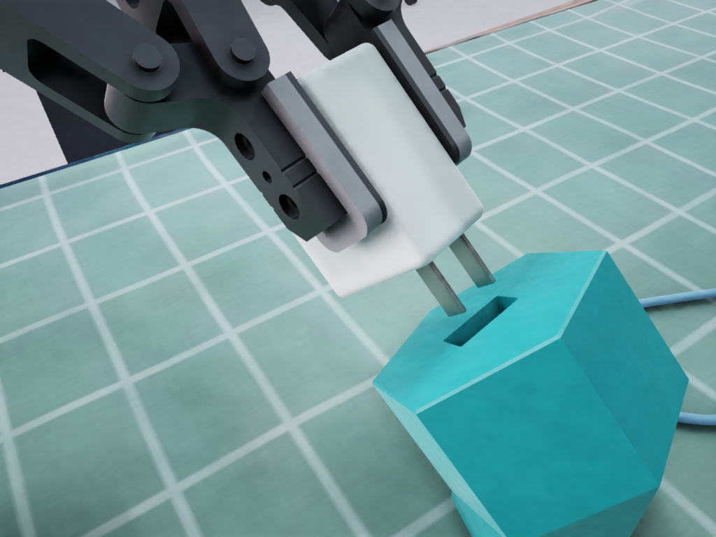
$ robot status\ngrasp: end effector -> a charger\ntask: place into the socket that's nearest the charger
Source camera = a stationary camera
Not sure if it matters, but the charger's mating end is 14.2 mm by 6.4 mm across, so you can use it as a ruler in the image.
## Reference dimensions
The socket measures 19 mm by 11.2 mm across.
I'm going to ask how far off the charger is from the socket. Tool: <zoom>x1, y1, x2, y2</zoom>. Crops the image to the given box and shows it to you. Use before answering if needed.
<zoom>320, 140, 600, 420</zoom>
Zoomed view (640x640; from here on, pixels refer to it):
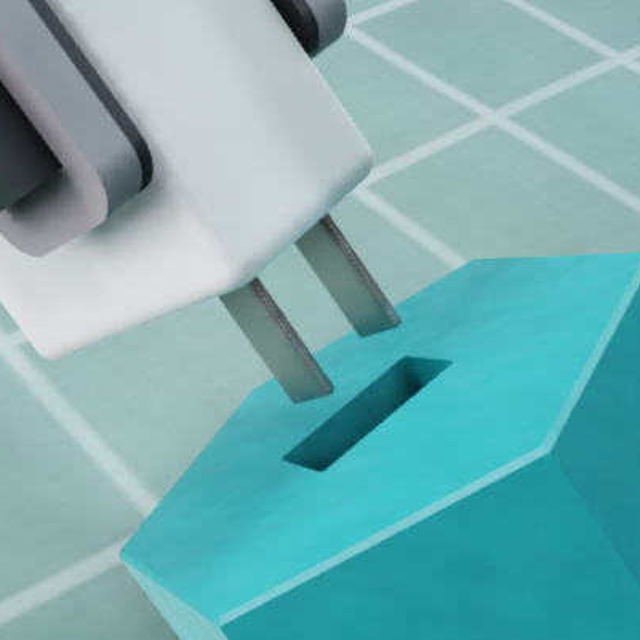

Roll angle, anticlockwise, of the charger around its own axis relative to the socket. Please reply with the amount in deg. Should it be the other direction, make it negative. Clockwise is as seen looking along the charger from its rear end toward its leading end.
19

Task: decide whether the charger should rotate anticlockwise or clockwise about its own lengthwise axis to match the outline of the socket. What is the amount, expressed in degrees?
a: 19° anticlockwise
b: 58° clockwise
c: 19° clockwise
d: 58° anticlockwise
c
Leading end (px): [349, 363]
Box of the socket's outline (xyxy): [279, 355, 455, 472]

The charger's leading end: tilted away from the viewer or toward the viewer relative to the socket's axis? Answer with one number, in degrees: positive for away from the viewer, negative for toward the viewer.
-3

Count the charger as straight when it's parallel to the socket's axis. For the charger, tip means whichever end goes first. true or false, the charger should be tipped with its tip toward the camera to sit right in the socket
false

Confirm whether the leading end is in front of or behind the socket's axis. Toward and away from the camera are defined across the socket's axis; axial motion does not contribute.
Behind

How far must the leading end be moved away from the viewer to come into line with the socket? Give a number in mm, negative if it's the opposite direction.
-1.1
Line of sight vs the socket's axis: 70°
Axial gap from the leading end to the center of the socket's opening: 5.1 mm
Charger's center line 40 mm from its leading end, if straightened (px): [138, 58]

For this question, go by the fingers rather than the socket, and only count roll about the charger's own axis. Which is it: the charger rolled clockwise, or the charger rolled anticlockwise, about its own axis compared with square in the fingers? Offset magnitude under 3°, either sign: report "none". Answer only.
none
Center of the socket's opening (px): [365, 411]
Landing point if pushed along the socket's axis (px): [375, 401]
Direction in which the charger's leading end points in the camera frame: [0.58, 0.81, 0.11]
